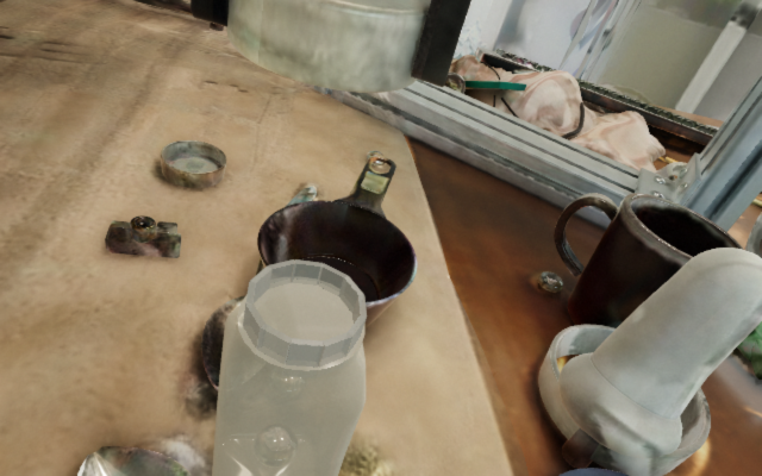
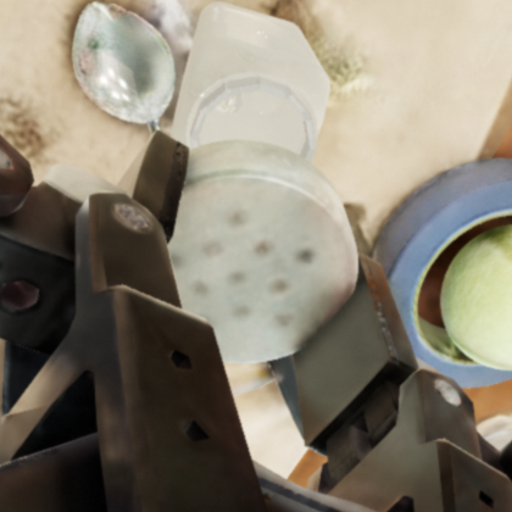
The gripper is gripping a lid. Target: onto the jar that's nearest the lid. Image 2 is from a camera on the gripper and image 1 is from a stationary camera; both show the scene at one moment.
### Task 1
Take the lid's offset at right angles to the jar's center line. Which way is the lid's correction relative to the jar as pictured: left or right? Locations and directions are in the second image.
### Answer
Right
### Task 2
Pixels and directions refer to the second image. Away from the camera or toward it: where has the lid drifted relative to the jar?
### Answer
Toward it
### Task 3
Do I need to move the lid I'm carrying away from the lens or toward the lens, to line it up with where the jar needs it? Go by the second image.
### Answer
I need to move it away from the lens.
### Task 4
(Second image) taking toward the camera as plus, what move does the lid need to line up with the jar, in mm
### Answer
-7.1 mm
